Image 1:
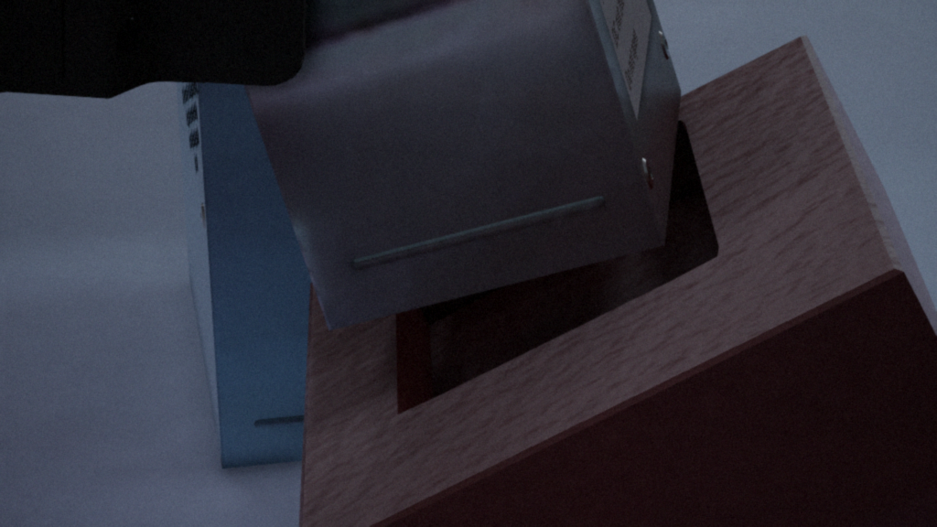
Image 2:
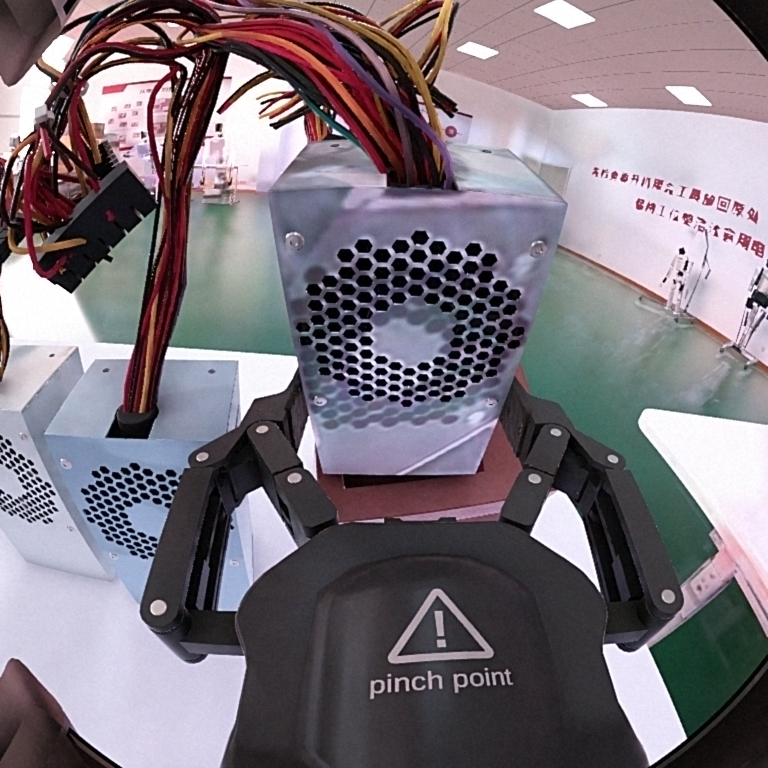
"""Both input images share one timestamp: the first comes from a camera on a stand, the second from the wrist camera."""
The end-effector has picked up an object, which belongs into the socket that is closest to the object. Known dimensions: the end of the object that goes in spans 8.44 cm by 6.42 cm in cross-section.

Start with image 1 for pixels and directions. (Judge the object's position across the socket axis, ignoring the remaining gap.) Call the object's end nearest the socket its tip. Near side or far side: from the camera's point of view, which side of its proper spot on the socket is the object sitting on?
Far side
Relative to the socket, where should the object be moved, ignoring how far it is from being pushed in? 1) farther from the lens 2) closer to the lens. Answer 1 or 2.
2
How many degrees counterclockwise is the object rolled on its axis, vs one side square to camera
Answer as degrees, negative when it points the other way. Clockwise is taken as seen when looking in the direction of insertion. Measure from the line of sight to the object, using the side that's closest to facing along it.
-11
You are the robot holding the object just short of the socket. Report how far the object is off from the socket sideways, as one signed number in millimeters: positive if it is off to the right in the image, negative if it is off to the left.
-1.0 mm
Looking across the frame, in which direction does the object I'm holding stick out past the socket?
To the left.
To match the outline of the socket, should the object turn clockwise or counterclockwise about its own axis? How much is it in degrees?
counterclockwise, 7 deg
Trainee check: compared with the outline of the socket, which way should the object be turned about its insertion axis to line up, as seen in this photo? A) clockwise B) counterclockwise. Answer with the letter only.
B
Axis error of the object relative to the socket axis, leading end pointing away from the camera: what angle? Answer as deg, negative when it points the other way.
2
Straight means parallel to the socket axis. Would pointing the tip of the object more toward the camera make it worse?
No
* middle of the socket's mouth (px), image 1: (547, 259)
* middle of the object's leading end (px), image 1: (513, 206)
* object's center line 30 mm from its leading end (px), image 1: (466, 62)
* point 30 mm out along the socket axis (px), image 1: (475, 125)
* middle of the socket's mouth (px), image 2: (408, 430)
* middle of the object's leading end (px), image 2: (398, 427)
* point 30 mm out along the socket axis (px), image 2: (412, 407)
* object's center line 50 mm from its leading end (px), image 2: (402, 367)
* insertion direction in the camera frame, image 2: [-0.02, 0.52, 0.85]
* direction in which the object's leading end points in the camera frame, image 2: [-0.01, 0.67, 0.75]
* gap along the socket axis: 10.4 mm
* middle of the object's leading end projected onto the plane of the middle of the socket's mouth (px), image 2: (397, 434)
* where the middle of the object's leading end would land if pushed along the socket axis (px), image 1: (538, 252)
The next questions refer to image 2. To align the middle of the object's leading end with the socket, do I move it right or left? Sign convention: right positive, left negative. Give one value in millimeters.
5.8
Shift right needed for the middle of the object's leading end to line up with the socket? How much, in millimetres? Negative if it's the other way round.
5.8
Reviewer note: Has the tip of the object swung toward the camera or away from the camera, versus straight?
The tip has swung 10° toward the camera.
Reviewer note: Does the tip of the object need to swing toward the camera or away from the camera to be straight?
The tip needs to swing 10° away from the camera.
